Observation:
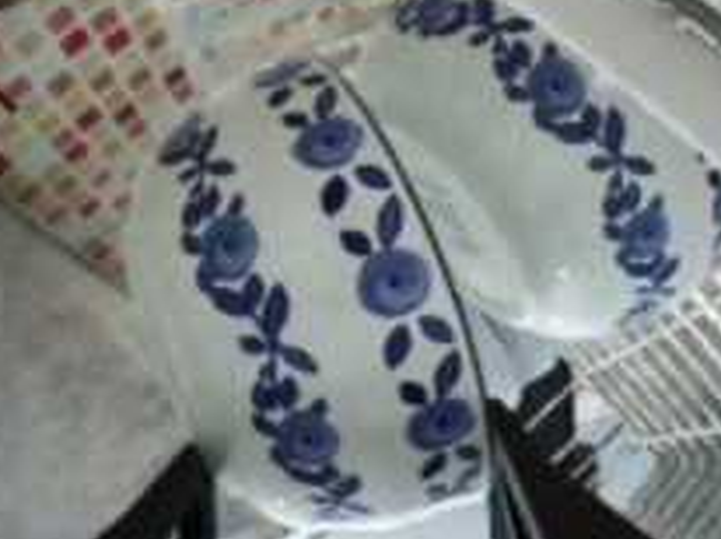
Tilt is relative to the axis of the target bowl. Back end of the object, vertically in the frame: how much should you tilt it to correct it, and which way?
17°, down
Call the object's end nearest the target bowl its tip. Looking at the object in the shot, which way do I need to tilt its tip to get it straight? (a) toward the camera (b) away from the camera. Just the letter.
a
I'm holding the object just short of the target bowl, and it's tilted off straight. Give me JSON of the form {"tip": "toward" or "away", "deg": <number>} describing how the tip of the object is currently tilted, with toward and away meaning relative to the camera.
{"tip": "away", "deg": 3}
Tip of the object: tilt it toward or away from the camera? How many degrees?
Toward, 3°
